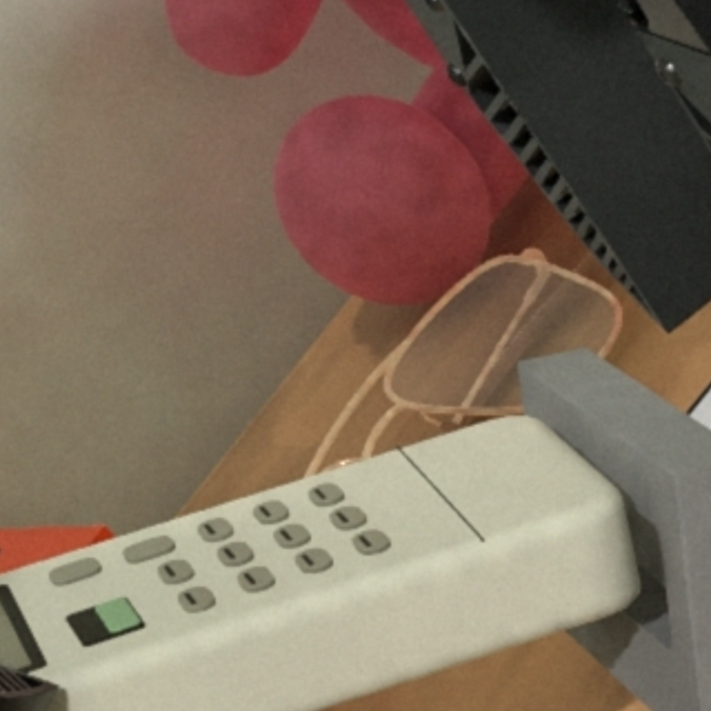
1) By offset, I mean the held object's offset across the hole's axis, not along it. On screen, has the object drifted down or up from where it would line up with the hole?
Up
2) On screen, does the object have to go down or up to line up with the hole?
Down
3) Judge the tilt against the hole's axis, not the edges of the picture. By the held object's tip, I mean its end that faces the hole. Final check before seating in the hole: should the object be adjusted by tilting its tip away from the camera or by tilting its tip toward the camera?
It should be adjusted by tilting its tip 2° away from the camera.
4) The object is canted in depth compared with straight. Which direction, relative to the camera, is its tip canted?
Toward the camera
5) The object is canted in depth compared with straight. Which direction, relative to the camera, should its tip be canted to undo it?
Away from the camera
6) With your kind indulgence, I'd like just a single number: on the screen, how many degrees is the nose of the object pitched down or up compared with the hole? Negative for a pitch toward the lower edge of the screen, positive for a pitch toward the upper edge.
+5°
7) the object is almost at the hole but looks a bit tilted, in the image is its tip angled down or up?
its tip is angled up.
